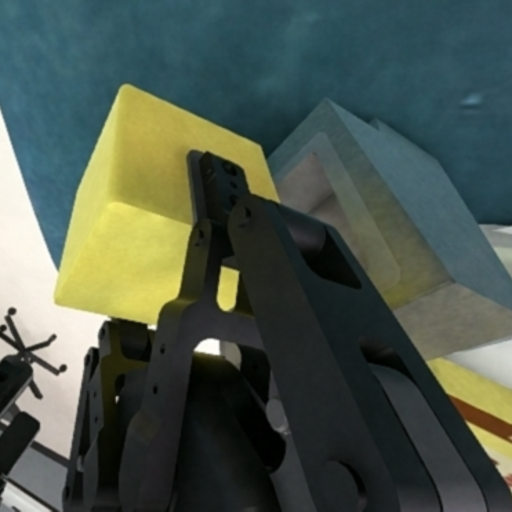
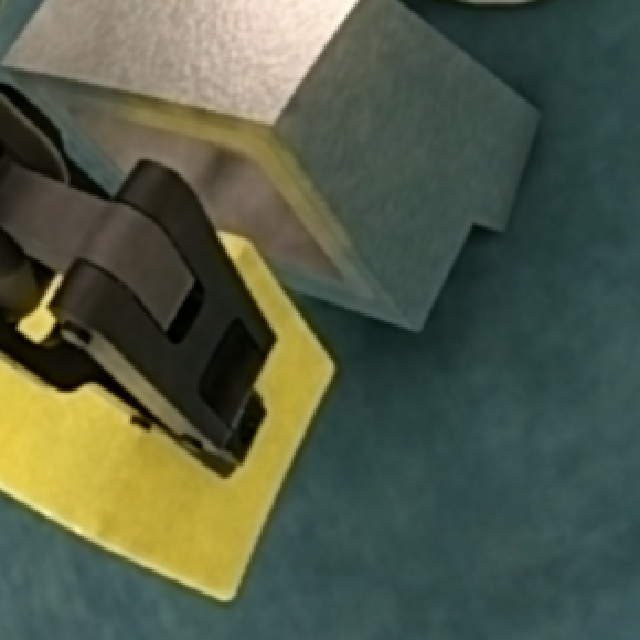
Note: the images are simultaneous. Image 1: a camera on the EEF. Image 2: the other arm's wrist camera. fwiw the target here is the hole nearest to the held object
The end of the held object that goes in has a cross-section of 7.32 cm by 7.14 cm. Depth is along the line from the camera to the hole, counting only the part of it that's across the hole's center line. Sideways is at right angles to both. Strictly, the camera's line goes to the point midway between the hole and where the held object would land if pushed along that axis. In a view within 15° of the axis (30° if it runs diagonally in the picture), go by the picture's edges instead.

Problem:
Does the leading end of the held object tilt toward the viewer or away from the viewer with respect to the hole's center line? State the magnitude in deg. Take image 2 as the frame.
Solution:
4 deg away
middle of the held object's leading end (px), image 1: [228, 239]
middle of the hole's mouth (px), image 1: [275, 246]
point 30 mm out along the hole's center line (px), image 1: [224, 224]
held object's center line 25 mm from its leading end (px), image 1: [185, 224]
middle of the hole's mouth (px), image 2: [207, 196]
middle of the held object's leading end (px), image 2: [201, 273]
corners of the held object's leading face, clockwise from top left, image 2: [57, 172], [251, 236], [344, 368], [168, 299]
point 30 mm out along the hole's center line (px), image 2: [155, 293]
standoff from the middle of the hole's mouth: 20.1 mm
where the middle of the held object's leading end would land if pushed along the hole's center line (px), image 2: [236, 208]
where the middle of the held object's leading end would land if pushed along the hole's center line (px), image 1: [260, 253]
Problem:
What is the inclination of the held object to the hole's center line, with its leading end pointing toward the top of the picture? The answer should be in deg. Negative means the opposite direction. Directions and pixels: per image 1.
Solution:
+3
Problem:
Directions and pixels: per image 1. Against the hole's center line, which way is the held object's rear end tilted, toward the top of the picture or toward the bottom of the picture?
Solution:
down
